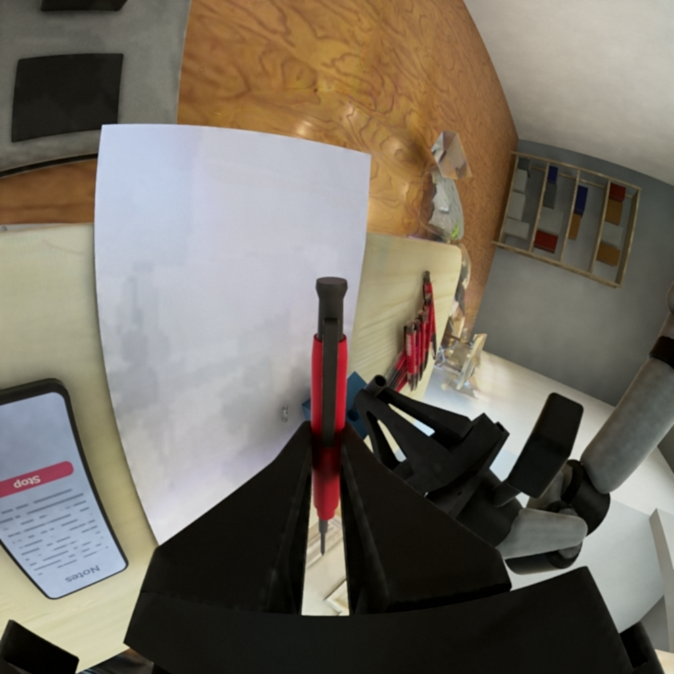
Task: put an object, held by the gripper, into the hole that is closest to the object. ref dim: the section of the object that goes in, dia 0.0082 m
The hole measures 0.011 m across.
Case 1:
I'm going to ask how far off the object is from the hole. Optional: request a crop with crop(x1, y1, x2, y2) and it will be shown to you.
crop(290, 360, 390, 460)
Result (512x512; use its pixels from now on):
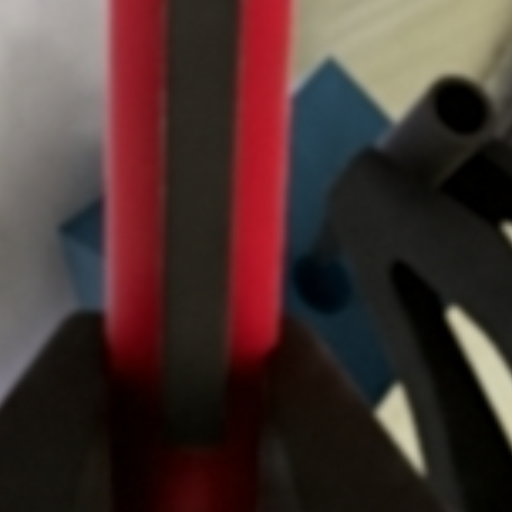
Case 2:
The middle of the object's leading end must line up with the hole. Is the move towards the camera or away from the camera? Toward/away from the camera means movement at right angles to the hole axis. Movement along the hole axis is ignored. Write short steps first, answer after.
Leading end at (316, 257), hole at (322, 282)
Gap along the axis ≈ 0.3 mm
Pushed straight in, it lands at (315, 257)
Its miss has a component of 8.8 px away from the camera
Scale that way ≈ 4.74 px/mm
Offset = 8.8 / 4.74 = 1.9 mm
=> Towards
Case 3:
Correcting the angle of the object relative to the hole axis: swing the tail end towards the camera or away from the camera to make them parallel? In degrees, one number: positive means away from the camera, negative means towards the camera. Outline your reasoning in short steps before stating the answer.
If it were straight, the object would be seen about 42° from end-on
It's seen about 32° from end-on
Its tail end leans 42 - 32 = 10° towards the camera, so its leading end points away from the camera
=> +10
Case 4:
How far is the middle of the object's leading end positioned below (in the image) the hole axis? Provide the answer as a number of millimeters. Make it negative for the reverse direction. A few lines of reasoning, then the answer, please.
Leading end at (316, 257), hole at (322, 282)
Gap along the axis ≈ 0.3 mm
Pushed straight in, it lands at (315, 257)
Its miss has a component of 24.6 px up in the image
Scale that way ≈ 6.33 px/mm
Offset = 24.6 / 6.33 = 3.9 mm
=> -3.9
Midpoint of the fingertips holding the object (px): (369, 145)
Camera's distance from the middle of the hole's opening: 26.6 cm
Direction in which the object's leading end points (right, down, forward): [-0.33, 0.56, 0.76]
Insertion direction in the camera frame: [-0.52, 0.54, 0.66]
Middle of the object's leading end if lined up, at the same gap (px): (323, 282)
